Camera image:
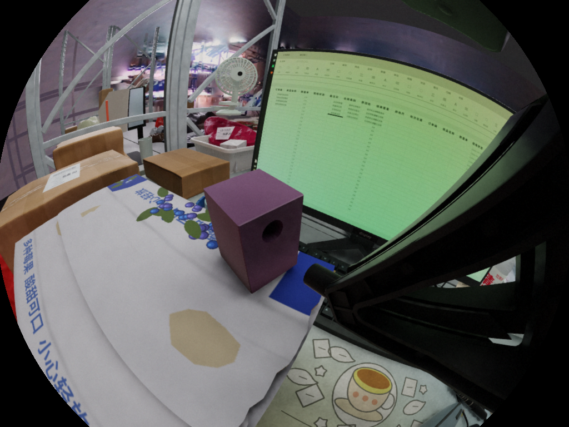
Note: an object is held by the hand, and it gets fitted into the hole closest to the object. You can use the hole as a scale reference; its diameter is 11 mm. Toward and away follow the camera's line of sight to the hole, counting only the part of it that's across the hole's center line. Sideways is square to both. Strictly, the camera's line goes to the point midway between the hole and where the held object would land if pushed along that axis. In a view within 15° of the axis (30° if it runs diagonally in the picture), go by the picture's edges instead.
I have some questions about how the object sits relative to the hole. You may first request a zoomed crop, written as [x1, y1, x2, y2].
[210, 170, 370, 330]
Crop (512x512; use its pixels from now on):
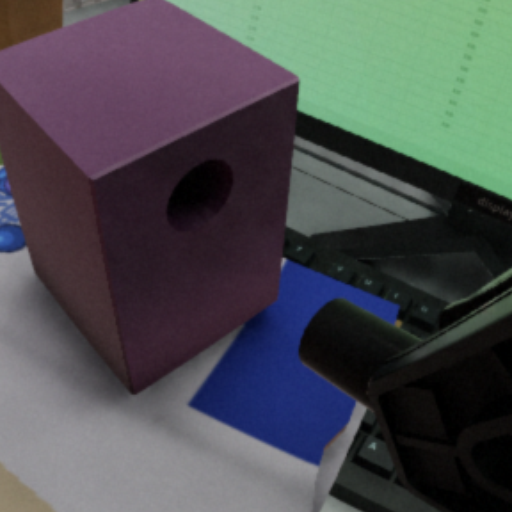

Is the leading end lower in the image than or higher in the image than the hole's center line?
lower

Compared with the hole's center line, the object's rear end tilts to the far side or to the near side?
near side

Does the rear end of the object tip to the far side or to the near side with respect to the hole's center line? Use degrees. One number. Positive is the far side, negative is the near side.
-9.1

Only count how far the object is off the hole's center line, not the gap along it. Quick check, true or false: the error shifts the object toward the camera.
False

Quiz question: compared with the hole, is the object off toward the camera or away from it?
Away from it
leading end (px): [325, 332]
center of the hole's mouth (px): [200, 196]
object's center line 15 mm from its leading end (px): [431, 395]
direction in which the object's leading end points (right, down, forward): [-0.67, -0.29, 0.68]
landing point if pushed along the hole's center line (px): [197, 221]
